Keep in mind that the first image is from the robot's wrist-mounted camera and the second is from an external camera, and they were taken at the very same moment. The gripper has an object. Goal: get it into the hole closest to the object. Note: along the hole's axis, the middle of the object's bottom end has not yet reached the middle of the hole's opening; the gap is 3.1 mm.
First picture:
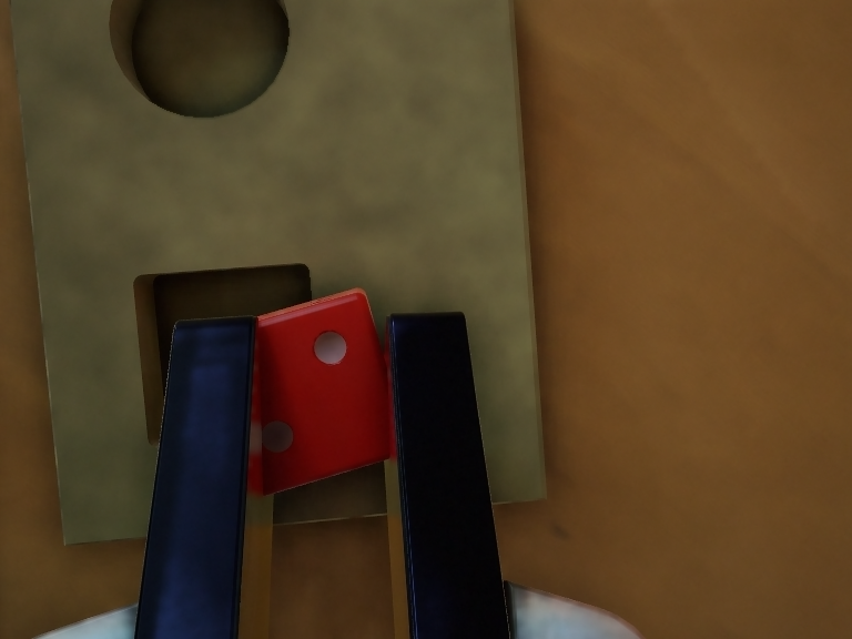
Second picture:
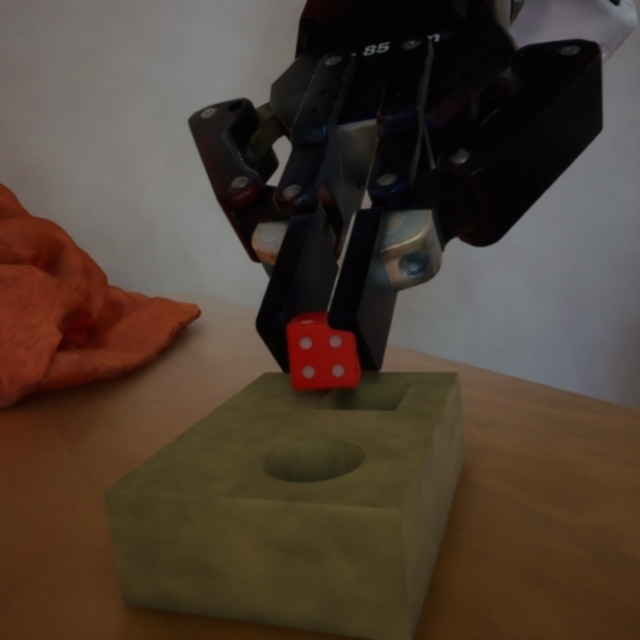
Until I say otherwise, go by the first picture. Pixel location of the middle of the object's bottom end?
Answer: [314, 375]
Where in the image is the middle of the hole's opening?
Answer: [228, 355]
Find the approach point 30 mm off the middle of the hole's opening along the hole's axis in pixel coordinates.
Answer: [171, 392]
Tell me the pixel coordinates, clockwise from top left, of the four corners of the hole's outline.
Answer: [132, 275], [308, 262], [322, 433], [148, 448]
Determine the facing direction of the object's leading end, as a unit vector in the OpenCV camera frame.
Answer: [-0.08, -0.06, 0.99]
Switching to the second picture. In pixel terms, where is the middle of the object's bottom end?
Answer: [328, 379]
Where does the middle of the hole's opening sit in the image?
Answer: [364, 396]
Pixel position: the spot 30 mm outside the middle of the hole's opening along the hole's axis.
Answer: [352, 269]
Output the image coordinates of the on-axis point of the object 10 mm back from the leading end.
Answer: [325, 339]
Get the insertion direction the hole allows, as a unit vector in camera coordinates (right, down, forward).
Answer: [0.10, 0.98, 0.20]
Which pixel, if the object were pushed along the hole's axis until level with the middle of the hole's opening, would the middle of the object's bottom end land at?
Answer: [329, 392]
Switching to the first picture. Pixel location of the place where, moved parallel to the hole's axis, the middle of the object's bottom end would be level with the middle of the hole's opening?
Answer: [315, 371]
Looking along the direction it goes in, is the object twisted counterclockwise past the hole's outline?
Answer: Yes.
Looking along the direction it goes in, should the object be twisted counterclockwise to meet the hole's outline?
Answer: No.
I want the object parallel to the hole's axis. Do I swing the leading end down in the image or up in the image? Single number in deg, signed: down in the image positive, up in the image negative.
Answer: 1
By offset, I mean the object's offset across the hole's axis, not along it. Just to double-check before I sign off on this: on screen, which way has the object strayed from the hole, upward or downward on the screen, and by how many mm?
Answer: Downward, 1.9 mm
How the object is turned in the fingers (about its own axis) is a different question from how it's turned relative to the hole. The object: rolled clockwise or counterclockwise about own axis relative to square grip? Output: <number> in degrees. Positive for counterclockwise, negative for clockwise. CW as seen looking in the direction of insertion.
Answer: 15
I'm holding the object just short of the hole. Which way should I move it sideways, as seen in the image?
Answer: Left.
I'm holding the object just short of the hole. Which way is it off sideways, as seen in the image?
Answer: Right.
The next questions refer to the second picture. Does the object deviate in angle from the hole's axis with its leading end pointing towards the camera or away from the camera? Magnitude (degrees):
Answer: 1° towards
